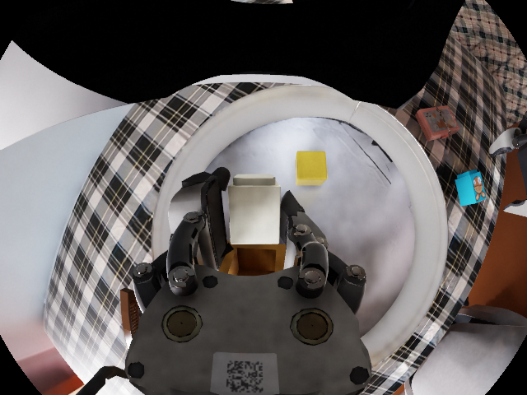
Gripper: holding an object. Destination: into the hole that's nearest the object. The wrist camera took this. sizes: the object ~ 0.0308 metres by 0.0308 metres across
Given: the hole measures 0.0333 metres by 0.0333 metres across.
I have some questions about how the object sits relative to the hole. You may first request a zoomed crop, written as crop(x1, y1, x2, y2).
crop(200, 110, 390, 300)
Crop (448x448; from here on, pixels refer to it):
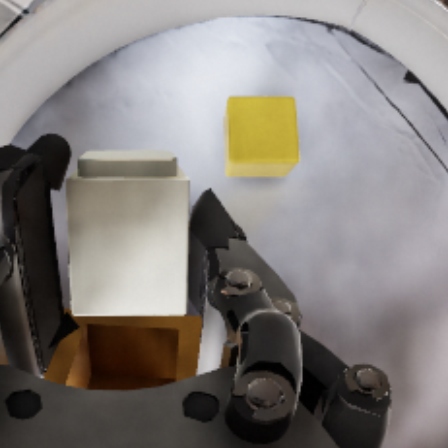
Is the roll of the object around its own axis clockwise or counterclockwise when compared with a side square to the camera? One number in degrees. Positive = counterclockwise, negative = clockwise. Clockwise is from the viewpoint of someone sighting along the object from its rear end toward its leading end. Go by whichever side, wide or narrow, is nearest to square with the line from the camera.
-1
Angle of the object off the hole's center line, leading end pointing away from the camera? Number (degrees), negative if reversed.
-13
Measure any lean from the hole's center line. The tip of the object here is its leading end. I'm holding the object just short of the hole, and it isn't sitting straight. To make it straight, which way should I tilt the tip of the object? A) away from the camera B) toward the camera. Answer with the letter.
A
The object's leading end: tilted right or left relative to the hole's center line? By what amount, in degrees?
left, 1°
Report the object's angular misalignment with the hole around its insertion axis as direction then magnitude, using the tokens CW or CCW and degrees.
CCW 7
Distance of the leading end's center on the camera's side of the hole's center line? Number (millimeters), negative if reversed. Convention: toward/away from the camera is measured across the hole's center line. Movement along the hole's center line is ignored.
0.5
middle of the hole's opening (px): (125, 357)
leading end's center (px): (129, 294)
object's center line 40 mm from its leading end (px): (128, 158)
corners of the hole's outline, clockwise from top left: (85, 323), (179, 328), (174, 397), (64, 389)
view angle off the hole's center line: 48°
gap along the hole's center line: 25.5 mm
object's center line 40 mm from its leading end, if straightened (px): (125, 165)
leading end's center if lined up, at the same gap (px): (122, 293)
